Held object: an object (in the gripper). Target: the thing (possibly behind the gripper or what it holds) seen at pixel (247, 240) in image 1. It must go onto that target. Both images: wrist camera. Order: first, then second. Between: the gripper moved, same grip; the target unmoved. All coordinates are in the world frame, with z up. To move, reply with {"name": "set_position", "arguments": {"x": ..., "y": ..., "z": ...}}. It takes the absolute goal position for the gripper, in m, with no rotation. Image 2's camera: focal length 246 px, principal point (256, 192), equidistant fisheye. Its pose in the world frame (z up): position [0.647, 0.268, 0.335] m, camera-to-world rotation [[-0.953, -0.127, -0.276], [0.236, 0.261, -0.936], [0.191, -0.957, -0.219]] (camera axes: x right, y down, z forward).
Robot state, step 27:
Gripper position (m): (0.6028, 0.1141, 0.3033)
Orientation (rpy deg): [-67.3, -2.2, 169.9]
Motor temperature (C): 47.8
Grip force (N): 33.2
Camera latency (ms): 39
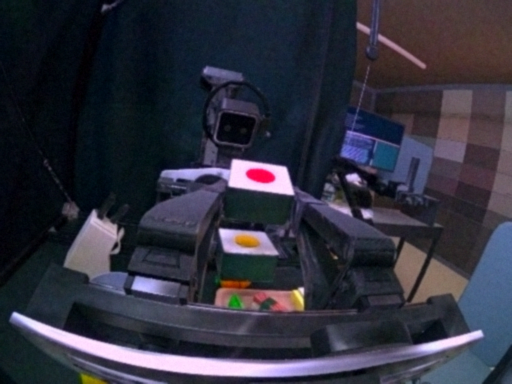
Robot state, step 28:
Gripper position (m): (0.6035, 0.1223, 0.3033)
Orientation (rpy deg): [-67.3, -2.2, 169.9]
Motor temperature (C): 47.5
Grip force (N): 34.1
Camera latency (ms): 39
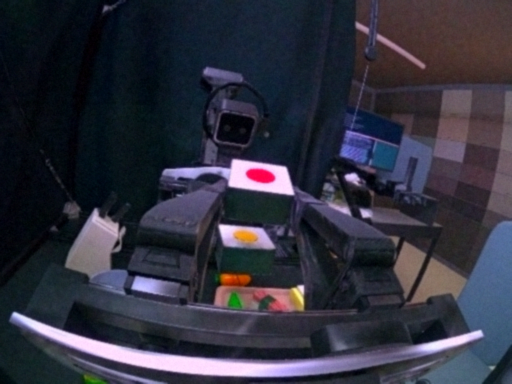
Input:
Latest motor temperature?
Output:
47.5 C

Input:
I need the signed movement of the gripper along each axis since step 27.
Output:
(0.0007, 0.0082, 0.0000)
